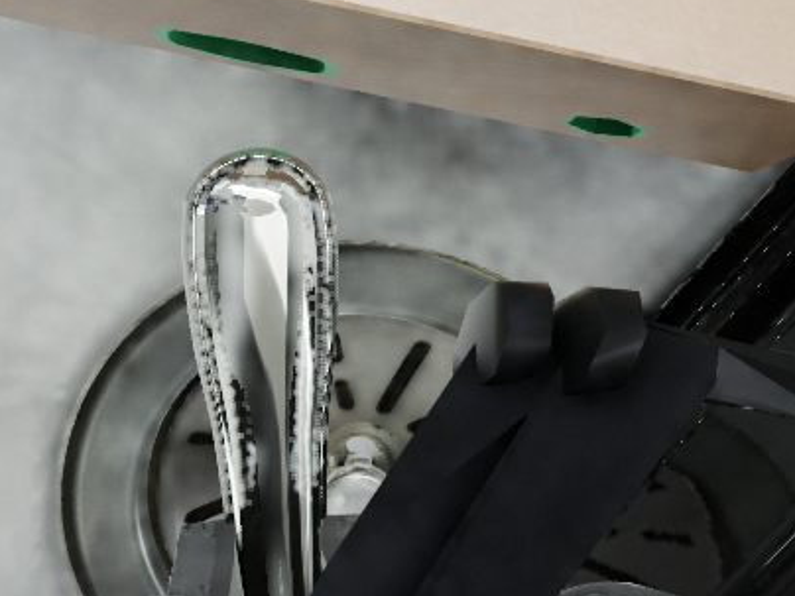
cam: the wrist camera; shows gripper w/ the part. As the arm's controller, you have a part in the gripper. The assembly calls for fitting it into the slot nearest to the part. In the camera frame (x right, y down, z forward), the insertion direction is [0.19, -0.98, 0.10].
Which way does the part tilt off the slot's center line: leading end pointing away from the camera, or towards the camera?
towards
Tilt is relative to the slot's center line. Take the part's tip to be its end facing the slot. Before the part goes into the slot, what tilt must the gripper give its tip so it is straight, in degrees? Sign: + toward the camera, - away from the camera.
-9°
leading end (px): (254, 147)
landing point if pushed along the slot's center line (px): (273, 52)
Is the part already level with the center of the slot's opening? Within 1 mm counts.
no
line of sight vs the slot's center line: 76°
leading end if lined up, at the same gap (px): (227, 144)
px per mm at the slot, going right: 7.4
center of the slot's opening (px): (246, 52)
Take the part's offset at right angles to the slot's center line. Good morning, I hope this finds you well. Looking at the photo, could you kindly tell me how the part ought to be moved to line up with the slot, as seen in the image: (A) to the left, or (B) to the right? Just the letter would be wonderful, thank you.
A
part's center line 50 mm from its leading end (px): (275, 515)
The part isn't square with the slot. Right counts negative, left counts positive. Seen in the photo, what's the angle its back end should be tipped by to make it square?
15°
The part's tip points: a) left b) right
a
